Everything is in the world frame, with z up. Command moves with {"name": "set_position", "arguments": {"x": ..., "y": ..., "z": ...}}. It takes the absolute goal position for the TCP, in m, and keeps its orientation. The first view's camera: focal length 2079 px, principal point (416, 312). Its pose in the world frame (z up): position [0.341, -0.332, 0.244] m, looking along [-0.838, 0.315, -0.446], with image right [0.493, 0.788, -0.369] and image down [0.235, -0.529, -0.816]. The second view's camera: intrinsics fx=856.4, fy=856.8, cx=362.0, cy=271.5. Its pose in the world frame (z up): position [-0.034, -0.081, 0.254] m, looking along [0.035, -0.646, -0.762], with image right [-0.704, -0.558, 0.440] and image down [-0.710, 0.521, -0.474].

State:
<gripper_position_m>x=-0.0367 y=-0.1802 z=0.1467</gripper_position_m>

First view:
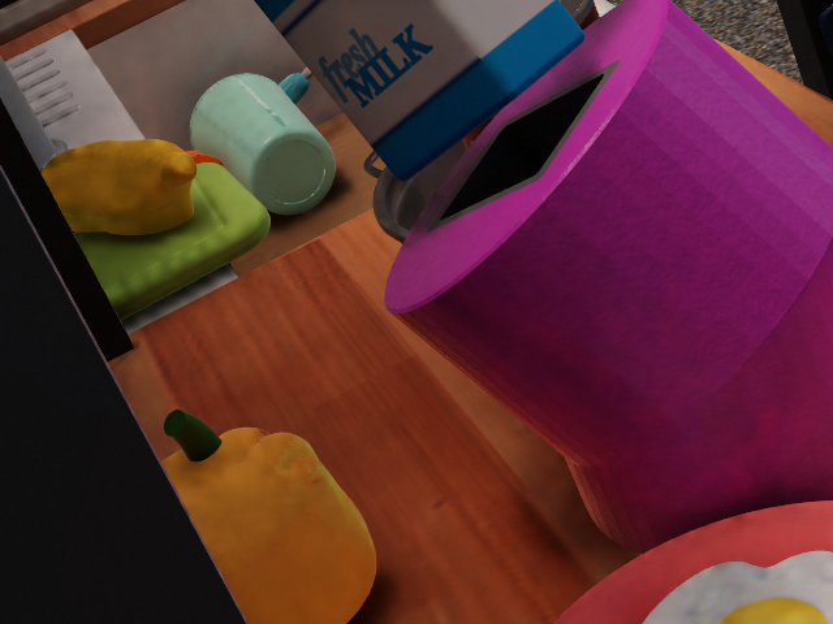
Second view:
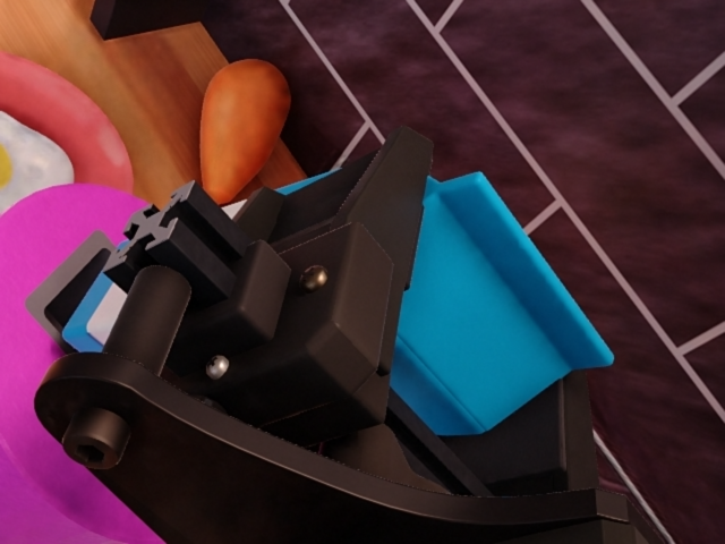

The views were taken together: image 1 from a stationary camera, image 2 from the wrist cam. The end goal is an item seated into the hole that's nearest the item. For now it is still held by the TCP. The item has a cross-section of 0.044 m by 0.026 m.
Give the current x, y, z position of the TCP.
x=-0.0367 y=-0.1802 z=0.1467
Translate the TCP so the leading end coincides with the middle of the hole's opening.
{"name": "set_position", "arguments": {"x": -0.0329, "y": -0.1796, "z": 0.1387}}
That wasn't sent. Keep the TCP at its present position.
{"name": "set_position", "arguments": {"x": -0.0367, "y": -0.1802, "z": 0.1467}}
